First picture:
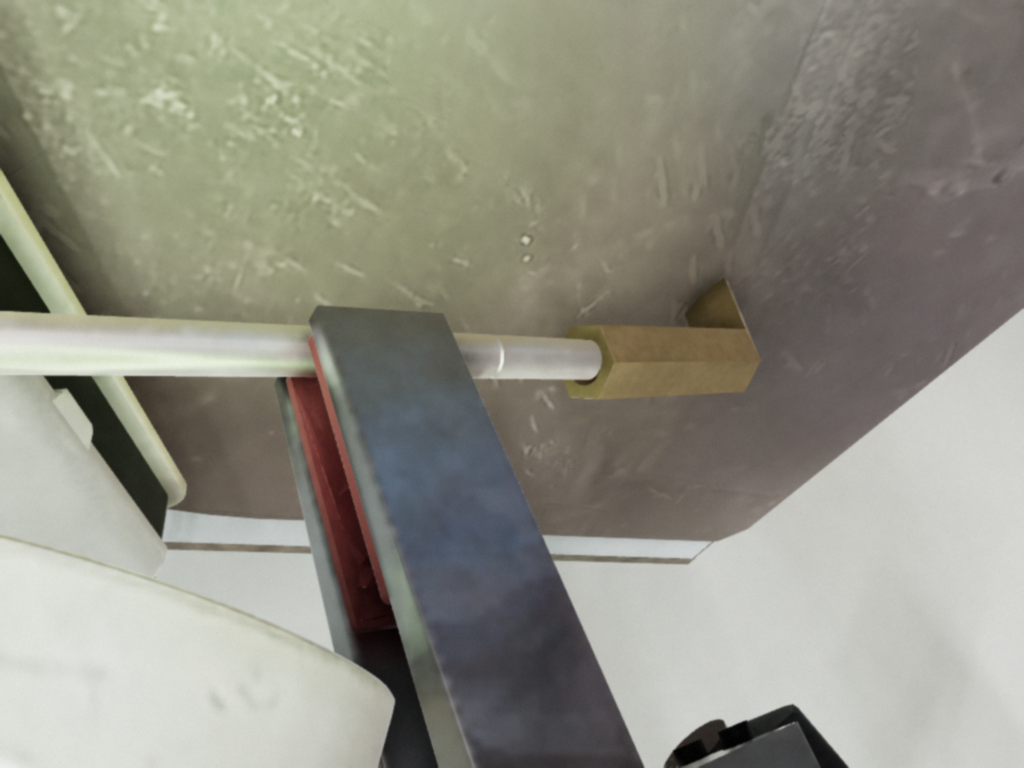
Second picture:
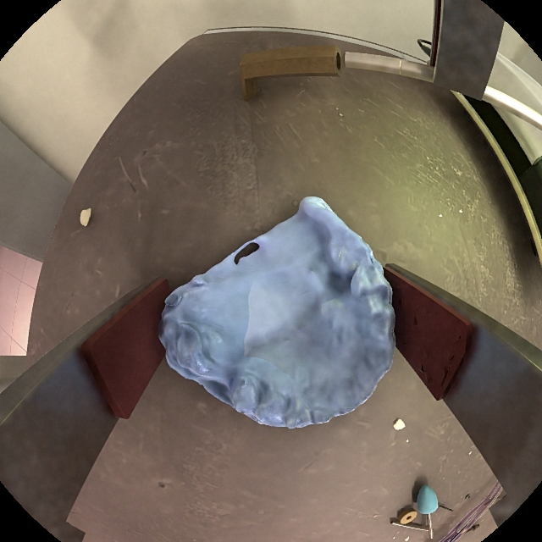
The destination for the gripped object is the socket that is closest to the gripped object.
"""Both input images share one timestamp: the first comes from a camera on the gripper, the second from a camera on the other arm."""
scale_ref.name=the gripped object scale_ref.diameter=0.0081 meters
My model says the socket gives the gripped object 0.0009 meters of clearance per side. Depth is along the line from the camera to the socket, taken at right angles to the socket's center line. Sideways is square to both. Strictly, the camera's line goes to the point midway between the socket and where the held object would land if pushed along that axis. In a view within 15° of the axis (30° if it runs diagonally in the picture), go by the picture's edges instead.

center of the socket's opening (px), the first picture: (583, 362)
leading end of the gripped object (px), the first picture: (590, 359)
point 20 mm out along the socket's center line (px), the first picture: (509, 362)
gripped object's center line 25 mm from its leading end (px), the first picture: (490, 356)
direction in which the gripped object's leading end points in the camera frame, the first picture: [0.79, 0.00, 0.61]
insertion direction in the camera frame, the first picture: [0.78, -0.03, 0.63]
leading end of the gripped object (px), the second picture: (344, 59)
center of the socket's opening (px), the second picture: (338, 61)
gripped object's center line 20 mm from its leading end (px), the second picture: (388, 64)
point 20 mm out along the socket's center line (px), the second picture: (379, 64)
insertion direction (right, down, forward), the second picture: [-0.89, -0.26, 0.37]
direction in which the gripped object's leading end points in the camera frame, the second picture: [-0.90, -0.27, 0.34]
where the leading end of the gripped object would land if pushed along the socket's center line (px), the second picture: (335, 59)
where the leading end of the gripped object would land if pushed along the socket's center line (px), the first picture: (605, 359)
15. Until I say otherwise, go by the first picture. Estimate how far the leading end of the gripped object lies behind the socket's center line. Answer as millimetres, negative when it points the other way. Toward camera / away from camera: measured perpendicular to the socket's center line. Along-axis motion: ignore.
-6.3
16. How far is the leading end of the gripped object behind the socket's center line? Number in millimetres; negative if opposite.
-6.3
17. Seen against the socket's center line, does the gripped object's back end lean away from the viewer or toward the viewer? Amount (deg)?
1° away
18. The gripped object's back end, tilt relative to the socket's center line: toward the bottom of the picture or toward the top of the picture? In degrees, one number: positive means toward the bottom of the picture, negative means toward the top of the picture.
-2
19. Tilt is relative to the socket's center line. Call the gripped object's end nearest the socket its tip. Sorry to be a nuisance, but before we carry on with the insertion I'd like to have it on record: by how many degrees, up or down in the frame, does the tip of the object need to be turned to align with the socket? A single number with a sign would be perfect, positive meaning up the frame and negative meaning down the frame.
+2°
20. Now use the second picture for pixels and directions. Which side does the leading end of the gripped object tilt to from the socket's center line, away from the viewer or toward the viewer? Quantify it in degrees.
1° toward
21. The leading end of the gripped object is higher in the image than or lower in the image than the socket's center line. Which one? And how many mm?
1.1 mm higher
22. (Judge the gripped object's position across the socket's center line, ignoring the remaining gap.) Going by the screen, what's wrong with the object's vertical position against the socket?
It's high
